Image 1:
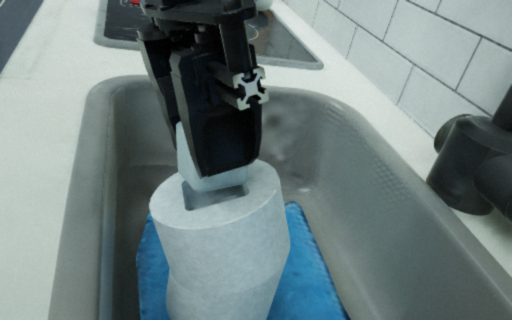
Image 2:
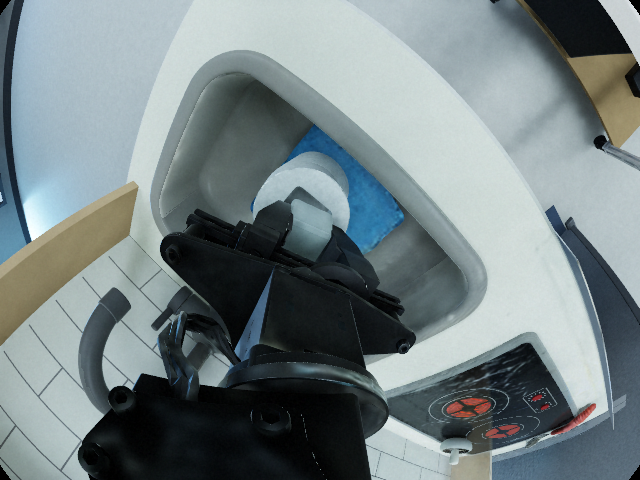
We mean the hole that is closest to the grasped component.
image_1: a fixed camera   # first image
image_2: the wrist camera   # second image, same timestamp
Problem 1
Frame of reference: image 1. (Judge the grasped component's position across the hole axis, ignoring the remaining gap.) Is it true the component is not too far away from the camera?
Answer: No
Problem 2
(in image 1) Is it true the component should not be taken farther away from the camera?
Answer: Yes
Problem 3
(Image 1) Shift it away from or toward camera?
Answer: Toward
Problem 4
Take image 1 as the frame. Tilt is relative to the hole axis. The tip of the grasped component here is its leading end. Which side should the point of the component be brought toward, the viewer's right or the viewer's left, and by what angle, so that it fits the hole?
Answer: The viewer's right, 12°
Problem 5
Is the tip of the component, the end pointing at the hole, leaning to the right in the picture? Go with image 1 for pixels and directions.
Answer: No
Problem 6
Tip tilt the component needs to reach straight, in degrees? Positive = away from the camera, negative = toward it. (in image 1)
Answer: +2°
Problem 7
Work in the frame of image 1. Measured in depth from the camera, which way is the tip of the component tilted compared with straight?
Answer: Toward the camera
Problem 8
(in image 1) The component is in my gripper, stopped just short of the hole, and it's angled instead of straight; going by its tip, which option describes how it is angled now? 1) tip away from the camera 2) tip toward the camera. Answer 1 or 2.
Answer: 2
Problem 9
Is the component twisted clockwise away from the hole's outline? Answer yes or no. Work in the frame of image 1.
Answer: No
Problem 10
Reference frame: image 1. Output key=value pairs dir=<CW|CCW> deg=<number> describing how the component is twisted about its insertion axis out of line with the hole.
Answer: dir=CCW deg=15
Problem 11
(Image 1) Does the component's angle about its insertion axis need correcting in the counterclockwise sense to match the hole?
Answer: No.
